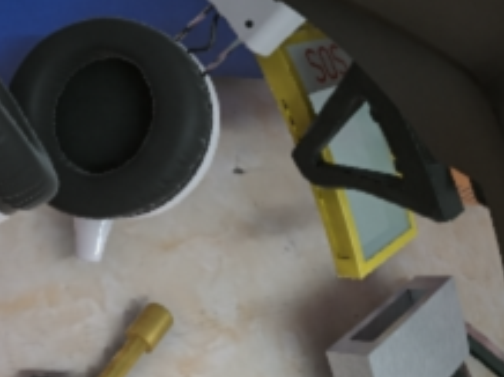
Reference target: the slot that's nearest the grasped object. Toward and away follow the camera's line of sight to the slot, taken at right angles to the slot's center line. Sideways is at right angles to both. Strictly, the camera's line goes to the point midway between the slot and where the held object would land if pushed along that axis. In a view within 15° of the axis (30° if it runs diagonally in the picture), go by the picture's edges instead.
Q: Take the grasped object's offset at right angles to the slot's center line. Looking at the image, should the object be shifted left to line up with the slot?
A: Yes

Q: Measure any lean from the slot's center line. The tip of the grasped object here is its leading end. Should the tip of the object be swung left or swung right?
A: It should be swung right.

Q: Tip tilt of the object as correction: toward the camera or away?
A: As correction, the tip should be tilted 4° toward the camera.

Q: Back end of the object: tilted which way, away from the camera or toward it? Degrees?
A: Toward the camera, 4°

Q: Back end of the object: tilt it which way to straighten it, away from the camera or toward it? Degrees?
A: Away from the camera, 4°
